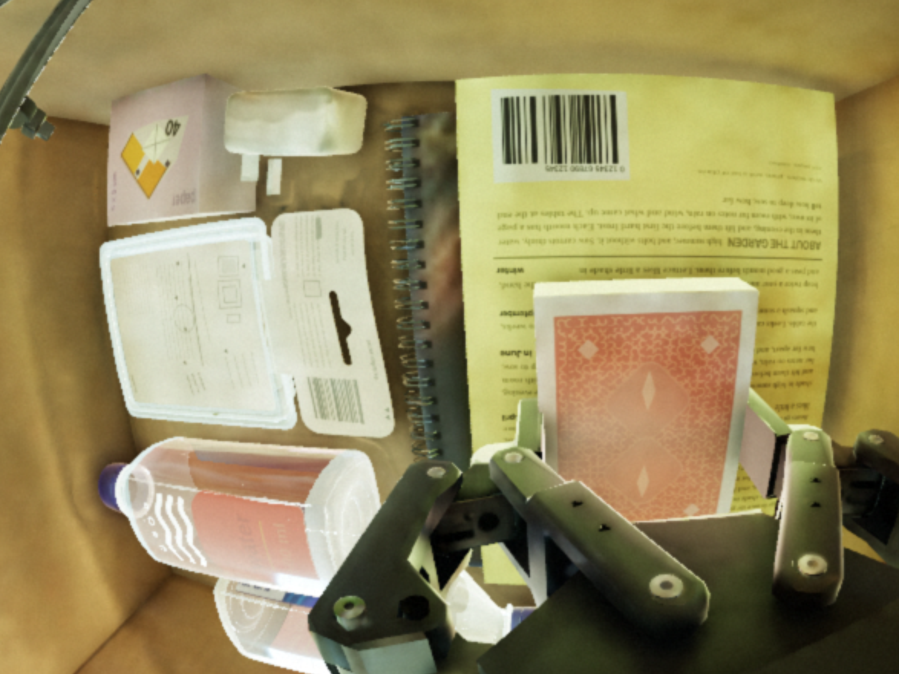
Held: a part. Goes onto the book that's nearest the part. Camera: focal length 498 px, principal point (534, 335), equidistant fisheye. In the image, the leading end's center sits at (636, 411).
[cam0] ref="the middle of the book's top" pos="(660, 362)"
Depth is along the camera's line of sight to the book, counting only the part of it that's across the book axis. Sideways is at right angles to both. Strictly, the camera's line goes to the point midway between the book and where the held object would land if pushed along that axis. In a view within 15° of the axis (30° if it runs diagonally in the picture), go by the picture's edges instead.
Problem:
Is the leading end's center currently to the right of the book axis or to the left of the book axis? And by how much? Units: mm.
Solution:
Left, 15.7 mm

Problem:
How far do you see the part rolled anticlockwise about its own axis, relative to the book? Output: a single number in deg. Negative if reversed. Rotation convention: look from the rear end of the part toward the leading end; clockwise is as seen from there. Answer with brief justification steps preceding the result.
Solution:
Across its leading end, its midline runs from (540, 415) to (726, 406)
Matched to the book, that would run from (540, 414) to (726, 406)
So it's rolled about 1° anticlockwise
Answer: 1

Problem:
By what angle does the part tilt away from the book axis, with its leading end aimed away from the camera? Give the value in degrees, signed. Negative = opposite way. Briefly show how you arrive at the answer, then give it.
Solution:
Leading end at (636, 411)
10 mm back along its center line: (641, 425)
If it were straight, that would be at (640, 423)
The difference has a component of 2.4 px further from the camera
At about 2.76 px/mm, that's 2.4 / 2.76 = 0.9 mm
Its rear end leans asin(0.9 / 10) = 5° that way, so its leading end points nearer to the camera
Answer: -5

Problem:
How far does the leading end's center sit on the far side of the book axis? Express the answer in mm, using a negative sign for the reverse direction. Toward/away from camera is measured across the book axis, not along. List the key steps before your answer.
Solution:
Leading end at (636, 411), book at (660, 362)
Gap along the axis ≈ 10.6 mm
Pushed straight on, it lands at (631, 400)
Its miss has a component of 19.2 px further from the camera
Scale that way ≈ 2.58 px/mm
Offset = 19.2 / 2.58 = 7.4 mm
Answer: 7.4

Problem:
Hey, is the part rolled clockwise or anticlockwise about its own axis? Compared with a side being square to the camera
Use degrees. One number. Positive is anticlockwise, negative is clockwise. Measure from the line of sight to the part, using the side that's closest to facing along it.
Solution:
-20
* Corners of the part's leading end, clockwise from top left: (534, 281), (737, 276), (710, 509), (544, 520)
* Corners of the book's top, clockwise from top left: (451, 79), (835, 92), (789, 566), (484, 585)
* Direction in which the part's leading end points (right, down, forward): [0.02, -0.31, 0.95]
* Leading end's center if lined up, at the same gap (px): (666, 371)
